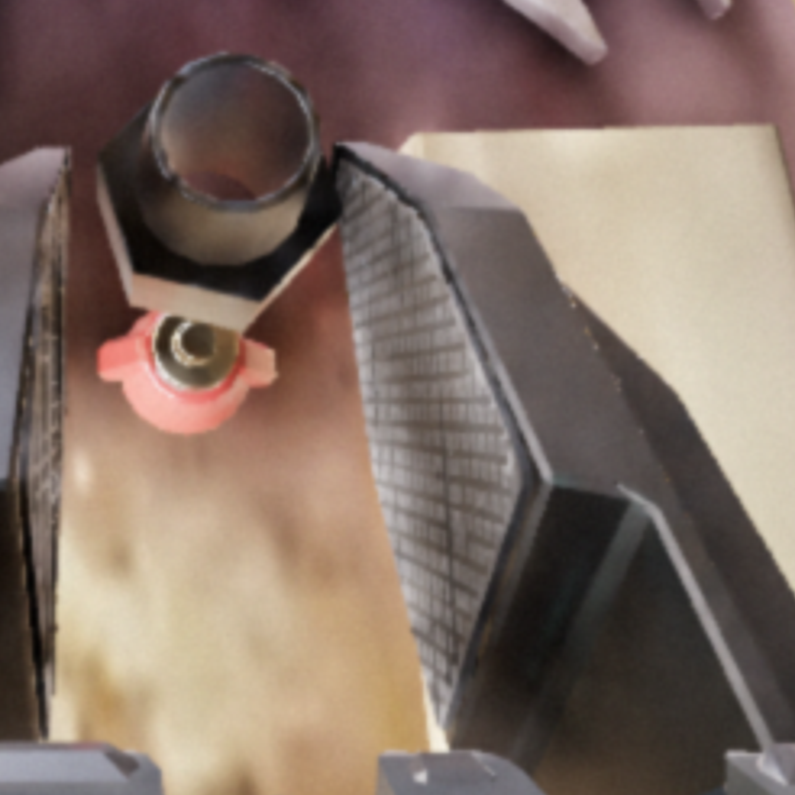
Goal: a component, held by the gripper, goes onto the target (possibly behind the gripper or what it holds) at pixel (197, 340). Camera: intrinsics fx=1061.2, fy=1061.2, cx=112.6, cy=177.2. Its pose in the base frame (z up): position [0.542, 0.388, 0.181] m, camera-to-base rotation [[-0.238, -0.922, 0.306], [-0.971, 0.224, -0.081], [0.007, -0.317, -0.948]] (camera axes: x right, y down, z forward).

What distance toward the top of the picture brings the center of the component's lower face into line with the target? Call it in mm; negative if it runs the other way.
-10
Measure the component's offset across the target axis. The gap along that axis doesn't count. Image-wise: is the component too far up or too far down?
Too far up
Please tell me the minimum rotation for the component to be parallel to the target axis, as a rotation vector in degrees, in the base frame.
[0, 0, 0]
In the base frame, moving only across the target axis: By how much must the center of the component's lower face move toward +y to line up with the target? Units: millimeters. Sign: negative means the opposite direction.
+3
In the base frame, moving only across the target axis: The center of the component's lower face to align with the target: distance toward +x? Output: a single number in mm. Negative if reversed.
-10
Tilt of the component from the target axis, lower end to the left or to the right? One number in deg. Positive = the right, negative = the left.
0
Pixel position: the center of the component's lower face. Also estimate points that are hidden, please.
[206, 226]
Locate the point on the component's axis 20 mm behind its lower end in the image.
[224, 168]
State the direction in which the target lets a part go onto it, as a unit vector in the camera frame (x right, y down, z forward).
[-0.01, 0.32, 0.95]
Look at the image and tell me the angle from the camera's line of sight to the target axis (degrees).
11
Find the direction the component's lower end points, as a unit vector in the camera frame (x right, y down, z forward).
[0.00, 0.32, 0.95]
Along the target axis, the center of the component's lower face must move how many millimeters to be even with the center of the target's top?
Unclear from nearly end-on: probably 8 to 22 mm. A side view would settle it.
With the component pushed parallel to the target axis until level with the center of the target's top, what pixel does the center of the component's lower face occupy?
[196, 257]
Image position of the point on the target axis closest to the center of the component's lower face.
[207, 318]
